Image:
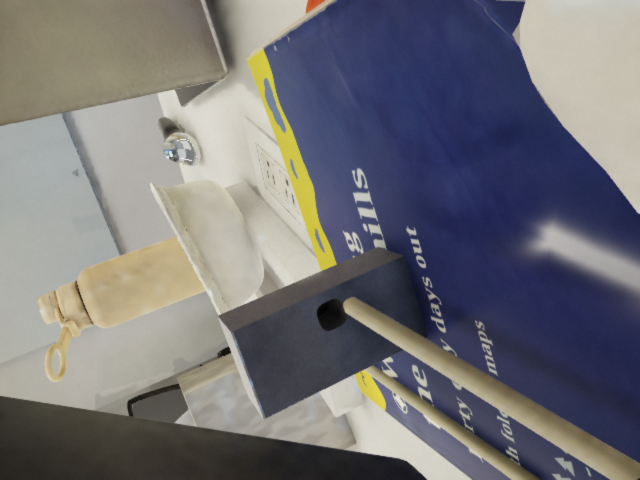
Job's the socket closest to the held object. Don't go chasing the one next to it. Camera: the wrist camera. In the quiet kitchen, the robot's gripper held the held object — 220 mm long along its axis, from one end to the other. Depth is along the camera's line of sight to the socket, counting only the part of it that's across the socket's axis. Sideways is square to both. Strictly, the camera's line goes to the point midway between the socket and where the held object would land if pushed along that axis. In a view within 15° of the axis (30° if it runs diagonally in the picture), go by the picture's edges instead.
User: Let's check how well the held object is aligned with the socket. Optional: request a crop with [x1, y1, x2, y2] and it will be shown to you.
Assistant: [300, 250, 410, 360]
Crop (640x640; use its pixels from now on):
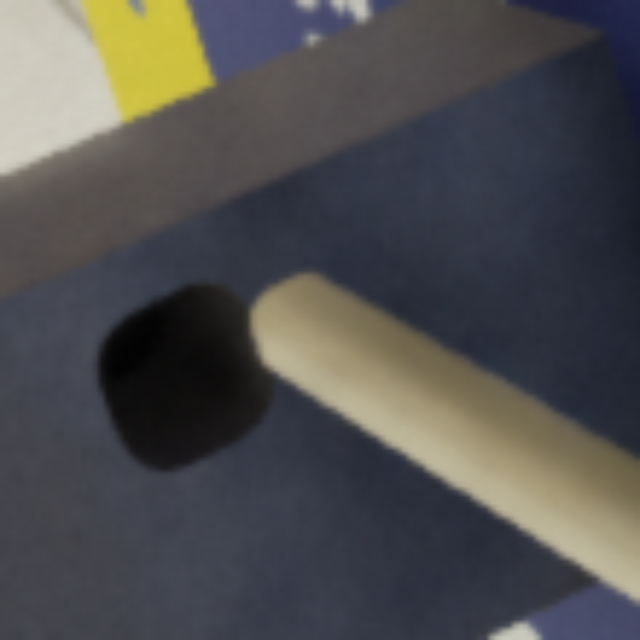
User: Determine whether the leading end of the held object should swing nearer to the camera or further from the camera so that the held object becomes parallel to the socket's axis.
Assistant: Further
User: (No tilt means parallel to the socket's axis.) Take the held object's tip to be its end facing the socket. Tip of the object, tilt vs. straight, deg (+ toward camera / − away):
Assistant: 6°
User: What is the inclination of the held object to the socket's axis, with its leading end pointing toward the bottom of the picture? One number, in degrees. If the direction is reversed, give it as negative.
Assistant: -1
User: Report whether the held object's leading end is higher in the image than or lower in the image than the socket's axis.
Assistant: Higher
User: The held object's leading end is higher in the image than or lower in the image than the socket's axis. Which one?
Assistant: Higher
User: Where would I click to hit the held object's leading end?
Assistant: [294, 321]
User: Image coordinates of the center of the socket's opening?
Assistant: [186, 377]
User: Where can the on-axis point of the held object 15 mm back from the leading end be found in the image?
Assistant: [432, 404]
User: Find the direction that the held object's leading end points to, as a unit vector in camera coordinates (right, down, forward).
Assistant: [-0.43, -0.19, 0.88]
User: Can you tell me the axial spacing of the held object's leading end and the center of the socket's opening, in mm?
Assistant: 8
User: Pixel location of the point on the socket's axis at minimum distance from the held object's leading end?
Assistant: [242, 412]
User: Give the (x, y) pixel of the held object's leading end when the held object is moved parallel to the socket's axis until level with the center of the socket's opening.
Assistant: [236, 289]
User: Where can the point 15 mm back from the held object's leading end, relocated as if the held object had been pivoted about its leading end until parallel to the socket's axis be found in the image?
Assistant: [413, 386]
